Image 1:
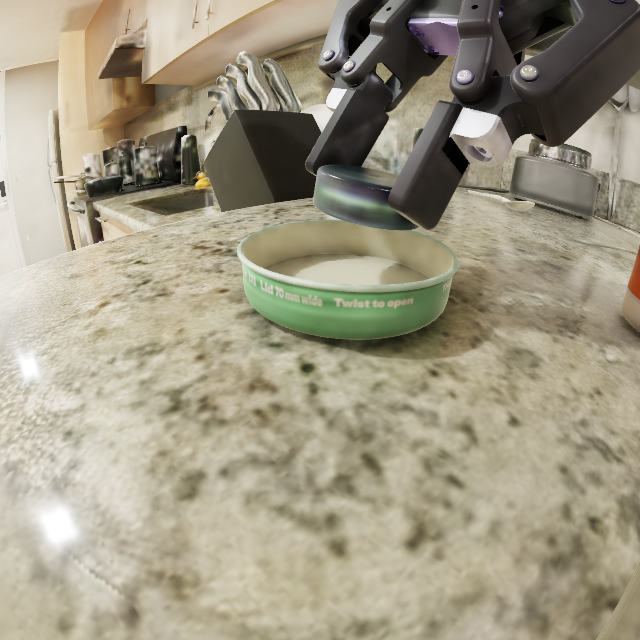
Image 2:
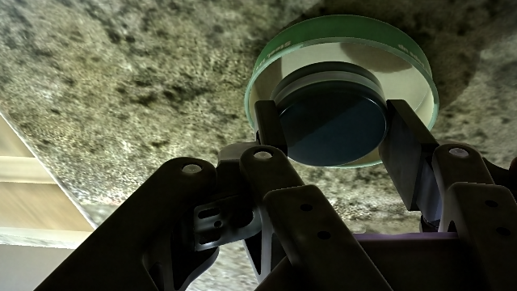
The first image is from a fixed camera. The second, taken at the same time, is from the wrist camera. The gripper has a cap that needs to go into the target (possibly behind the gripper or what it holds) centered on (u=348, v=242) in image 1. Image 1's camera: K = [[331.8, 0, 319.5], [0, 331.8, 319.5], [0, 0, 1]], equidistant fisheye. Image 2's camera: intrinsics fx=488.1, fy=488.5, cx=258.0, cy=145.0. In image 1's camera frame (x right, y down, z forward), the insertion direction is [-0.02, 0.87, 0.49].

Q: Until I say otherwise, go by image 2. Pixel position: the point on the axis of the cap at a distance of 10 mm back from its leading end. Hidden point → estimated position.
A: [328, 125]
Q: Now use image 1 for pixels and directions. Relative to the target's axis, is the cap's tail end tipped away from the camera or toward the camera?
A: toward
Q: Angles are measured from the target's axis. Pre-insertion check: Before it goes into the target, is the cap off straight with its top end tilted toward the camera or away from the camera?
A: Its top end is tilted 4° toward the camera.
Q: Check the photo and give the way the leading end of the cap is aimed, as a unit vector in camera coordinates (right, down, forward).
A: [-0.14, 0.81, 0.56]
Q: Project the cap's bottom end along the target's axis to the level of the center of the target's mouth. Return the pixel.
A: [366, 233]
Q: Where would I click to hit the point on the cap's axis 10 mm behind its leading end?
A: [372, 185]
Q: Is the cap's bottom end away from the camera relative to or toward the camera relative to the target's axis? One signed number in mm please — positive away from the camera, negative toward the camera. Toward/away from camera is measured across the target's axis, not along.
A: 14.1
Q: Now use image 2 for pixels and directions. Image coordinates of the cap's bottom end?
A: [325, 104]
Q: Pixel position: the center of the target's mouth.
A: [338, 113]
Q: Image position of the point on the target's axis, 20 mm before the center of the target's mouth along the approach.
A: [336, 155]
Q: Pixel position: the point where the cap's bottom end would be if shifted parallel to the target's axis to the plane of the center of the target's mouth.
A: [326, 86]
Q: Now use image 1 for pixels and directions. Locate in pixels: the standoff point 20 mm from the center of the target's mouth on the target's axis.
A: [351, 183]
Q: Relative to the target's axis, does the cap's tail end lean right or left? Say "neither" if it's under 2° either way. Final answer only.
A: right
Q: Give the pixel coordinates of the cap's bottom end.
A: [367, 211]
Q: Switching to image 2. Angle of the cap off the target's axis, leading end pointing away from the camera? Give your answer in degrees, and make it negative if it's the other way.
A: 1
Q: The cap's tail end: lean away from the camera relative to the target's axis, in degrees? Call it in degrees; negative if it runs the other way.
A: -1
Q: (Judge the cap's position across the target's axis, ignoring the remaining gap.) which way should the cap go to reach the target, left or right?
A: right
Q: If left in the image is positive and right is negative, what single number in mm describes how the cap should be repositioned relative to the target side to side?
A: -4.7 mm
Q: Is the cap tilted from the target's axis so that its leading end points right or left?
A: left
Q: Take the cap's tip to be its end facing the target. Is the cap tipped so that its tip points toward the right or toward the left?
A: Its tip points toward the left.
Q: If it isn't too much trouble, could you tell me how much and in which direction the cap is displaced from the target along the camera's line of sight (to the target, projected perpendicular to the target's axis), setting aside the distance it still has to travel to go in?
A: 14.6 mm toward the camera
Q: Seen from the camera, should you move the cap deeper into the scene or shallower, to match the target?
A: Deeper
